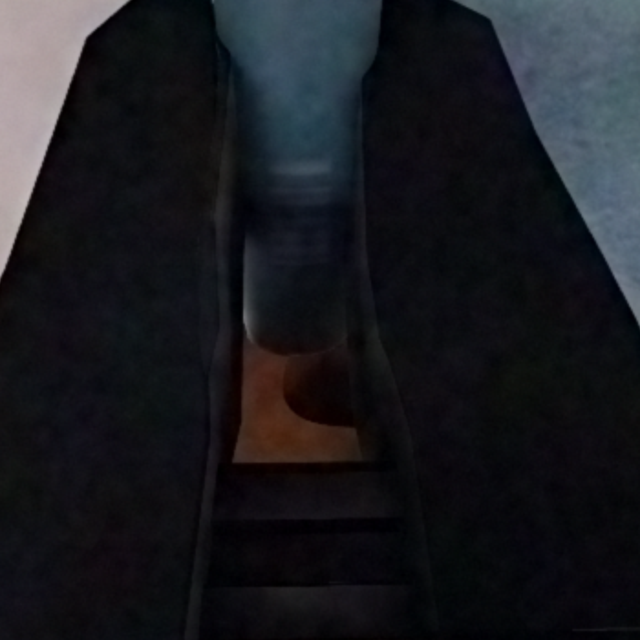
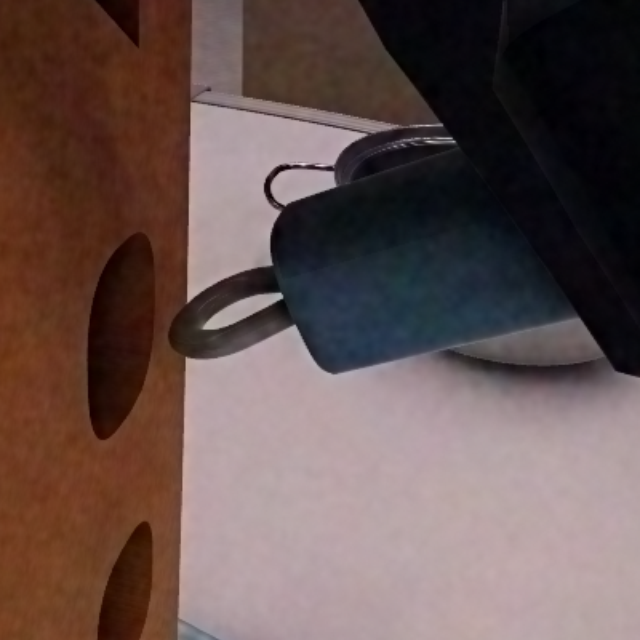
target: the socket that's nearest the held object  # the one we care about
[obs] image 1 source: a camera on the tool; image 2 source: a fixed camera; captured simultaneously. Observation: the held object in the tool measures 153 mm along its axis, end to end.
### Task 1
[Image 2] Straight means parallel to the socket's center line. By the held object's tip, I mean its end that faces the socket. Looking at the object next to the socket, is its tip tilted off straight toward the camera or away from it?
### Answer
Its tip is tilted off away from the camera.
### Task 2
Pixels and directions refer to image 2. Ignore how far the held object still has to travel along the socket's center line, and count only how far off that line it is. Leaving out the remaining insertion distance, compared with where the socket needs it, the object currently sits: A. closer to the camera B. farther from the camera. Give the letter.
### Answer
B
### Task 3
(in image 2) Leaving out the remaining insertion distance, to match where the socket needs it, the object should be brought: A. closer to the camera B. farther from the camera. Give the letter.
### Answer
A
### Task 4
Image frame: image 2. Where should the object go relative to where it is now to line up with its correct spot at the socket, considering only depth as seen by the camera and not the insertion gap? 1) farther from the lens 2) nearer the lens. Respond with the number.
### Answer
2
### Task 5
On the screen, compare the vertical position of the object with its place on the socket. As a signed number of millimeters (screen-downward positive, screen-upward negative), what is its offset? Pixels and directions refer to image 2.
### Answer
-1.2 mm
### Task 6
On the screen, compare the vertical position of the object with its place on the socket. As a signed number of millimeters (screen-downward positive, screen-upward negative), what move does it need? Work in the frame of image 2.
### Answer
+1.2 mm
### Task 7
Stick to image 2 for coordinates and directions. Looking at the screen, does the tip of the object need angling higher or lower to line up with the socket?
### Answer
Higher
